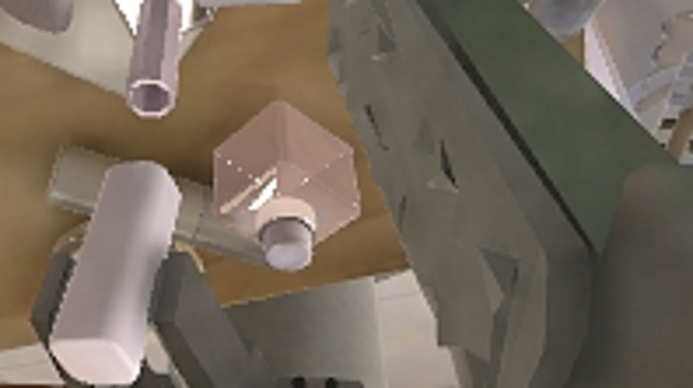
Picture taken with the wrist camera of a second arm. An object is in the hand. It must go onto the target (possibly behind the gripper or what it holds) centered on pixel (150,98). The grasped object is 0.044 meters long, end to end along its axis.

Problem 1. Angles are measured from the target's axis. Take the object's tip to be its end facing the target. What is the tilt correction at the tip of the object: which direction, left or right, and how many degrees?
Left, 7°
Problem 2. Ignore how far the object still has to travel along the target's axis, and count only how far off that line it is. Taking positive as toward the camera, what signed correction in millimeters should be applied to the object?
-5 mm
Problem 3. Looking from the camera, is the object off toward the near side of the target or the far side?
Near side
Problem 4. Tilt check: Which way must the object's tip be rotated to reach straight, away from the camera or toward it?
The tip must be rotated 4° away from the camera.
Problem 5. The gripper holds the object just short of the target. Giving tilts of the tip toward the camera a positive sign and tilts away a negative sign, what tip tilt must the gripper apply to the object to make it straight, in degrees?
-4°
